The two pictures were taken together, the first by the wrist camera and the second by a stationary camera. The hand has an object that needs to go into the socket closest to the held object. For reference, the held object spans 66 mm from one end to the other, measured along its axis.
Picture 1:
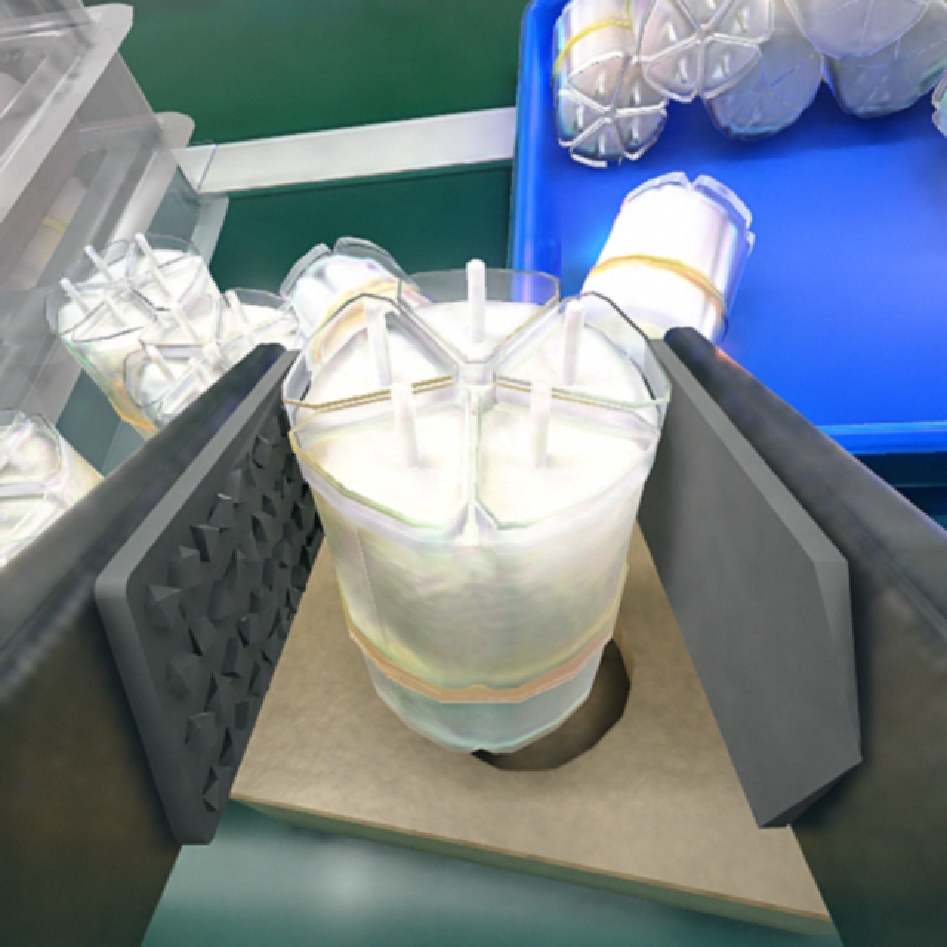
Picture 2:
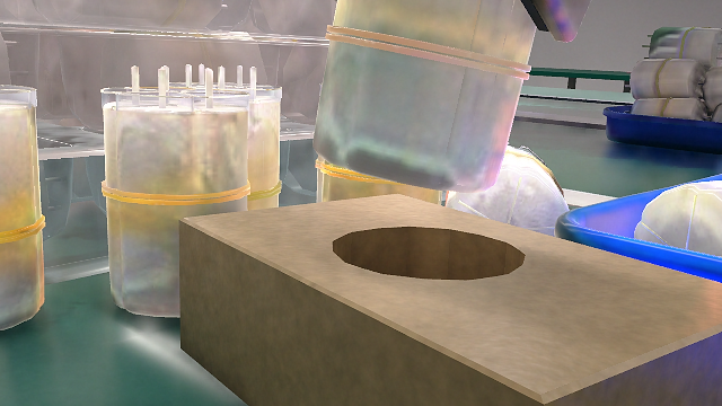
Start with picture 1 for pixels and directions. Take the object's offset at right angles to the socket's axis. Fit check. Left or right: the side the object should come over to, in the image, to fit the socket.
Right

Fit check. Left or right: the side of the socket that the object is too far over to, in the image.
Left

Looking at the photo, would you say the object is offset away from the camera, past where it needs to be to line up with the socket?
No

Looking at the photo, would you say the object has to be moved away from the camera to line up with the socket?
Yes

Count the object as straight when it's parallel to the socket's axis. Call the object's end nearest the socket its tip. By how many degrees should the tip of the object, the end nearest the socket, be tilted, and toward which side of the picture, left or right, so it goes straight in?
8° to the right

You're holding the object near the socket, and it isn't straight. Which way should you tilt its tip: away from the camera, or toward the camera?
away
